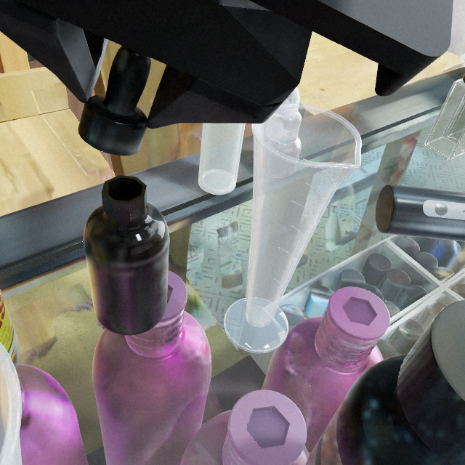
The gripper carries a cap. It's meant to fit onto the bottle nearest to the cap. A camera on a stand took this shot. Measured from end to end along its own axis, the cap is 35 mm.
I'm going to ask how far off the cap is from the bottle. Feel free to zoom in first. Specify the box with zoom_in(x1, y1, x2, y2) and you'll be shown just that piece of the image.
zoom_in(0, 0, 230, 230)
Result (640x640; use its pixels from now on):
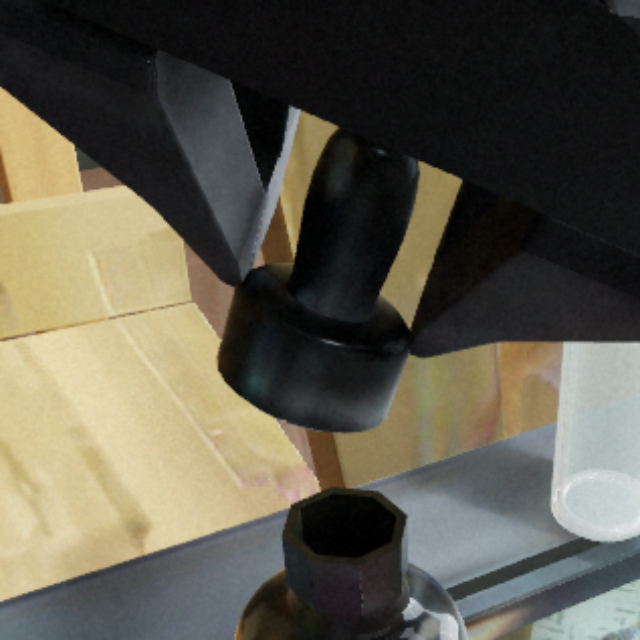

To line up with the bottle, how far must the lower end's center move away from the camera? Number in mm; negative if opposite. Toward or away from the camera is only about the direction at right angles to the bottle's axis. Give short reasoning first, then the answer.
Lower end at [302, 390], bottle at [345, 524]
Gap along the axis ≈ 19.9 mm
Pushed straight on, it lands at [312, 511]
Its miss has a component of 14.9 px further from the camera
Scale that way ≈ 4.64 px/mm
Offset = 14.9 / 4.64 = 3.2 mm
So: -3.2

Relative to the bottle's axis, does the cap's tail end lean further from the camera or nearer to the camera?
further

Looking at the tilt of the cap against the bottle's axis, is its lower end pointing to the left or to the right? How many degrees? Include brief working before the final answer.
Lower end at [302, 390]
30 mm back along its center line: [370, 169]
If it were straight, that would be at [284, 164]
The difference has a component of 86.3 px to the right
At about 9.02 px/mm, that's 86.3 / 9.02 = 9.6 mm
Its tail end leans asin(9.6 / 30) = 19° that way, so its lower end points to the left
So: left, 19°

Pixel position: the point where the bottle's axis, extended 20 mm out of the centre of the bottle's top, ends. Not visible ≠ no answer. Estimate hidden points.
[338, 403]
